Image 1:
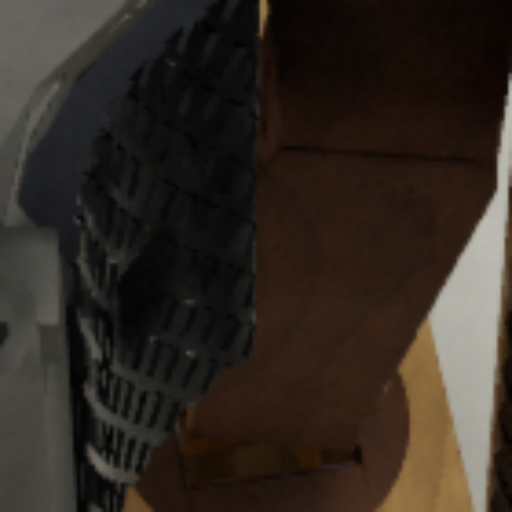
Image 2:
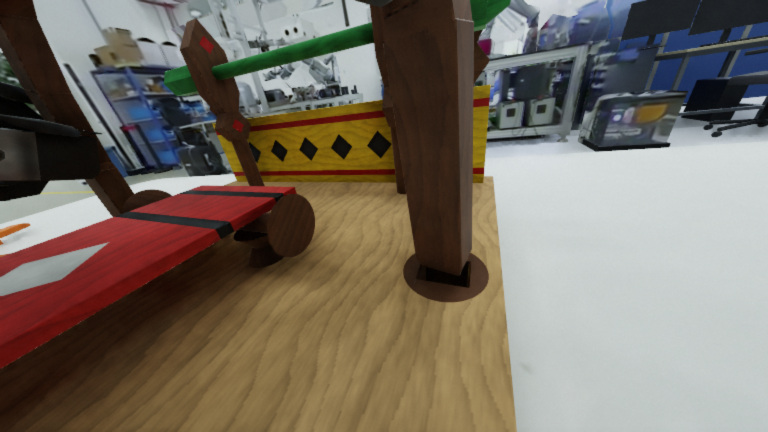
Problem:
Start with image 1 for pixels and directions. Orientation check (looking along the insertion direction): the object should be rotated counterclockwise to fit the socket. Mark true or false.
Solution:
True
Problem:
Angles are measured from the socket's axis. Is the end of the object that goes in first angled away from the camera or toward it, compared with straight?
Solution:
away
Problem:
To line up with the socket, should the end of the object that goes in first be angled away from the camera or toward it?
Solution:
toward
